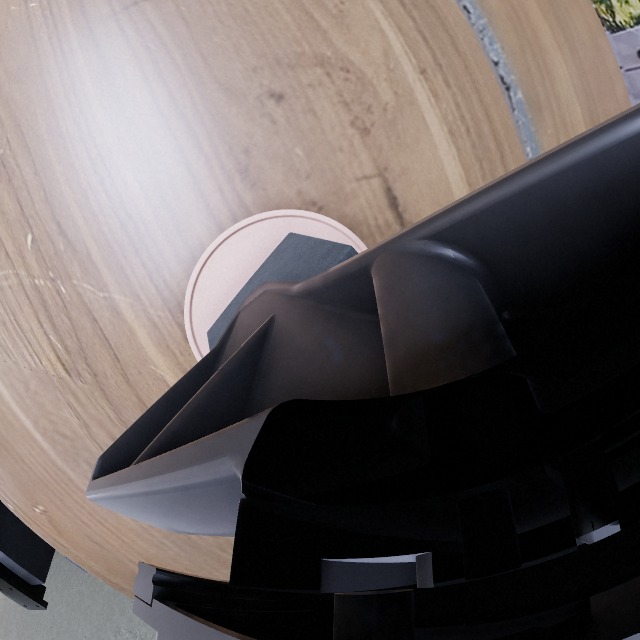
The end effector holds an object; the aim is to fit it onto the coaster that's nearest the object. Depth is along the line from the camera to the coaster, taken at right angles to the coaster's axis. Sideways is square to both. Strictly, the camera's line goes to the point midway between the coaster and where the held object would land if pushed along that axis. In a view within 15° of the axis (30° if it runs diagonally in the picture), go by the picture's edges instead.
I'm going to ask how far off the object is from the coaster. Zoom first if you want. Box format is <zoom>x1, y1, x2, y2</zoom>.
<zoom>100, 120, 400, 420</zoom>
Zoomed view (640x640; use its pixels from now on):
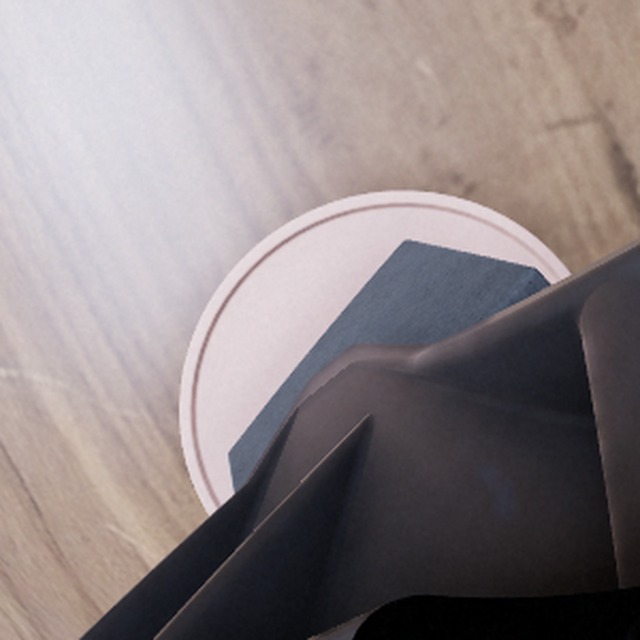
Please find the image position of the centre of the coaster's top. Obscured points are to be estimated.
[403, 417]
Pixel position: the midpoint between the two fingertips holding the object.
[443, 448]
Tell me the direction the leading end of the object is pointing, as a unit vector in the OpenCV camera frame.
[-0.38, -0.32, 0.87]
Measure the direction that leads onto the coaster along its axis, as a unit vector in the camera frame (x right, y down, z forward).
[-0.25, -0.29, 0.92]
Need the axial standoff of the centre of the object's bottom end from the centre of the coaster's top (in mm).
7.2 mm
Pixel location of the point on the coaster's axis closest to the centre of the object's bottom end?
[409, 427]
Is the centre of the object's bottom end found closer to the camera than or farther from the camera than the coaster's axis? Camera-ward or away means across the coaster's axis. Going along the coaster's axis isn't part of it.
Closer
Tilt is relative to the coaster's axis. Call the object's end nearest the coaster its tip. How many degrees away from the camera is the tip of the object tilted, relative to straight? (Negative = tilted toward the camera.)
-5.6°
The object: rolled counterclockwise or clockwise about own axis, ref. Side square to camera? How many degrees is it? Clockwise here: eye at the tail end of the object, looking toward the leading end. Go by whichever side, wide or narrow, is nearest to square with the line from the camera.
Counterclockwise, 6.6°
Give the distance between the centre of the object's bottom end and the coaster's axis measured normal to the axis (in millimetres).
0.9 mm
